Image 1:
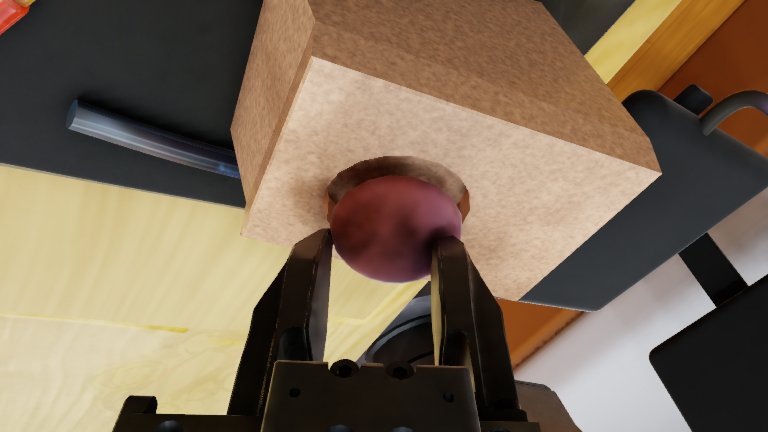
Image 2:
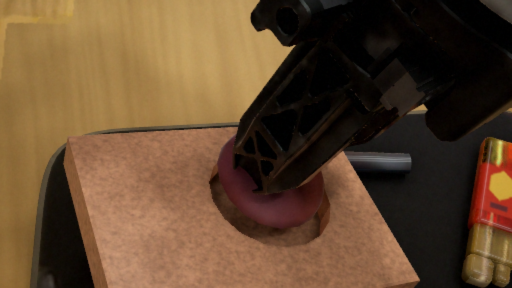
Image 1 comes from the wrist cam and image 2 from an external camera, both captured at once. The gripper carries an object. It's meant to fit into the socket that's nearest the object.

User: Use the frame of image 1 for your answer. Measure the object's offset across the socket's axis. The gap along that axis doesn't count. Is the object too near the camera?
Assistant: No

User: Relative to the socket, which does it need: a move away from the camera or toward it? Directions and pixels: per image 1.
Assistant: toward

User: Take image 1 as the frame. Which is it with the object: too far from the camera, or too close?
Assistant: Too far from the camera, 3.4 mm.

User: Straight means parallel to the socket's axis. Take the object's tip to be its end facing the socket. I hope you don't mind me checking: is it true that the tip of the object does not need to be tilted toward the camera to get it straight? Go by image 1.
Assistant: No

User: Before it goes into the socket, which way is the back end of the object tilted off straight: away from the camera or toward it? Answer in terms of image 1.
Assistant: The back end is tilted 9° toward the camera.

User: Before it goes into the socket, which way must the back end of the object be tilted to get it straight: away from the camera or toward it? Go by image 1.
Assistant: The back end must be tilted 9° away from the camera.
